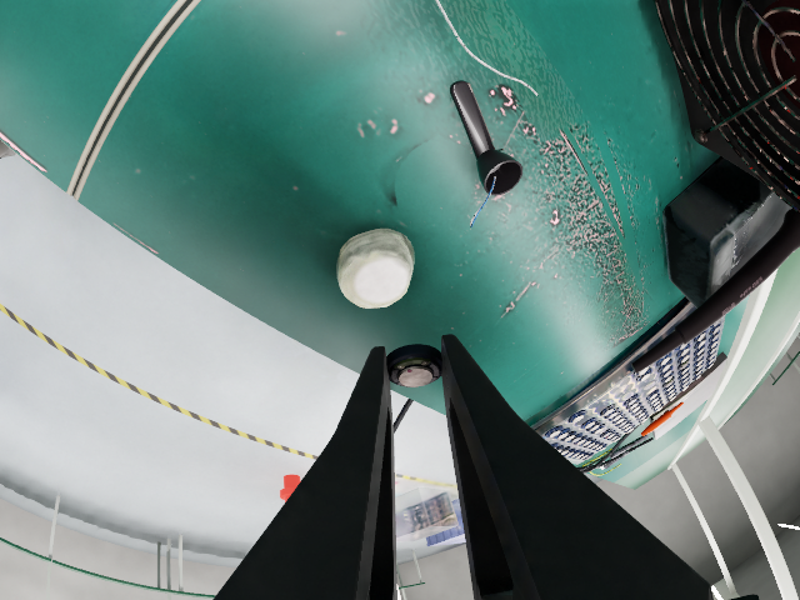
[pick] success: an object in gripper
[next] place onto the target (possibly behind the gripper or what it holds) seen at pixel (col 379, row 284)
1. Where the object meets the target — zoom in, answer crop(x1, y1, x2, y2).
crop(270, 180, 490, 400)
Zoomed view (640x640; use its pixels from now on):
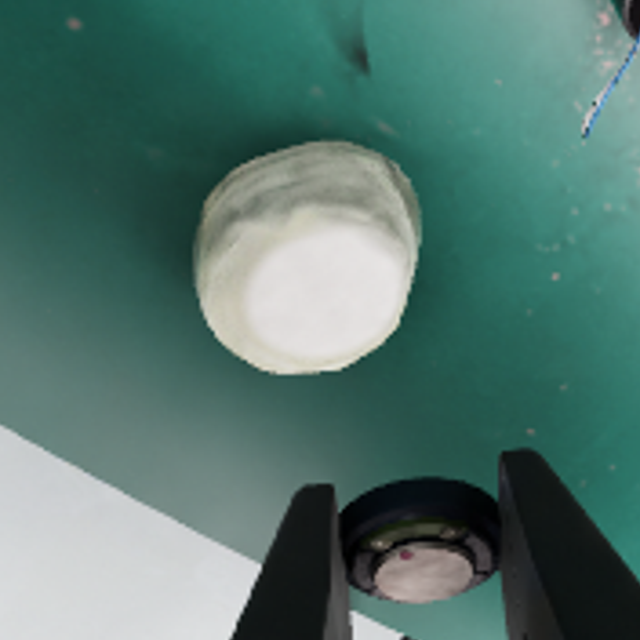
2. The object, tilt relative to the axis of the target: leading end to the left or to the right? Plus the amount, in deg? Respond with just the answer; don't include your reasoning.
9 degrees right
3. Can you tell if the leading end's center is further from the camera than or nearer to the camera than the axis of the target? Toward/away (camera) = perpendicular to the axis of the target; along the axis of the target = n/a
Further
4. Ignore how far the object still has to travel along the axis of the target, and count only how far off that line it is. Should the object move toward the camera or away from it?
toward
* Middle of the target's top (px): [317, 304]
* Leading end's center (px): [419, 531]
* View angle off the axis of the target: 40 degrees
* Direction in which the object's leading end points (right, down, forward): [-0.06, -0.70, 0.72]
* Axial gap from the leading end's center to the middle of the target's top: 0.0294 m
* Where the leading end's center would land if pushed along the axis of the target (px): [355, 326]
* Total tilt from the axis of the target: 9 degrees
